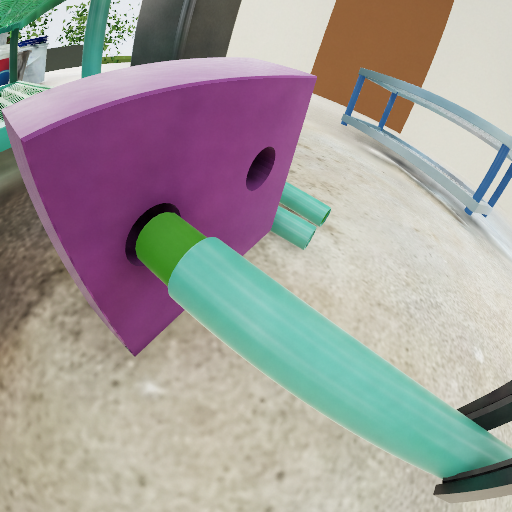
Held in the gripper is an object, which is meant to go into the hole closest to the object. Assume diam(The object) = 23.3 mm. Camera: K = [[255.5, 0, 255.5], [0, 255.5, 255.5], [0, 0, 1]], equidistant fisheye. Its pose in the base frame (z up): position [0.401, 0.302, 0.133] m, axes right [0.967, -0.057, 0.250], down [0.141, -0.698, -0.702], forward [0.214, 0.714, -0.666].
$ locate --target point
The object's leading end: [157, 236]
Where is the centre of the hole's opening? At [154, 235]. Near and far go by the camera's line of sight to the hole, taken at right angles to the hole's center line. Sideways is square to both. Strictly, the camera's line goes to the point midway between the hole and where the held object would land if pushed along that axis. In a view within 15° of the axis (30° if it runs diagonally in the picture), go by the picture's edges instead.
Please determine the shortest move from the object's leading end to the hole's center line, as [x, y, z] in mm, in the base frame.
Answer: [0.4, 0.5, -1.7]
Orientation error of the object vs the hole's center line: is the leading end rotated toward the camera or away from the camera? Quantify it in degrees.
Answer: Toward, 2°
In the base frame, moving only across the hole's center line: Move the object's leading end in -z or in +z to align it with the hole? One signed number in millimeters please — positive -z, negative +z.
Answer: 2
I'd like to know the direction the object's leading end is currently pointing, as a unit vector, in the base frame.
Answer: [-0.79, 0.61, 0.05]
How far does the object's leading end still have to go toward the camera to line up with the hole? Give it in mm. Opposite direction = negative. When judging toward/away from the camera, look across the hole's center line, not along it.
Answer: -2
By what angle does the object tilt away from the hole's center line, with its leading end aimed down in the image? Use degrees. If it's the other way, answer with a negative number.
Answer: -2
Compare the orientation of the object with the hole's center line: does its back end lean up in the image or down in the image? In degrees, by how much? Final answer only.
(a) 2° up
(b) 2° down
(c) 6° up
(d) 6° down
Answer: b
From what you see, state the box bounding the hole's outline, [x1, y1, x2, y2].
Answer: [125, 203, 180, 266]
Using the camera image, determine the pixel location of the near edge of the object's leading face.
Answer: [143, 225]
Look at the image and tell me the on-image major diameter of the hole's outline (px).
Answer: 73 px
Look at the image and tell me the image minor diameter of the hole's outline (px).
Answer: 43 px
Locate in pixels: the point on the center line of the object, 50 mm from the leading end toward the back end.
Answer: [277, 333]
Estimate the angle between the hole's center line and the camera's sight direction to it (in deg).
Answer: 54°
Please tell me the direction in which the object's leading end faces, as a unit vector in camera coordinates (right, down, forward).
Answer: [-0.79, -0.57, 0.23]
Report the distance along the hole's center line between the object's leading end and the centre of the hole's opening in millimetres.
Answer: 2 mm
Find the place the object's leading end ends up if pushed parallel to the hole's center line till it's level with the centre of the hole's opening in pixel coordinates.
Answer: [153, 232]
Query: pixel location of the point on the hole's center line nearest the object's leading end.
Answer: [159, 239]
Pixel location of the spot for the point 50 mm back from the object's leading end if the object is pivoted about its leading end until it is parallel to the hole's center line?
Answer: [280, 329]
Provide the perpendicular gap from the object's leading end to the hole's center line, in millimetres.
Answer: 2 mm
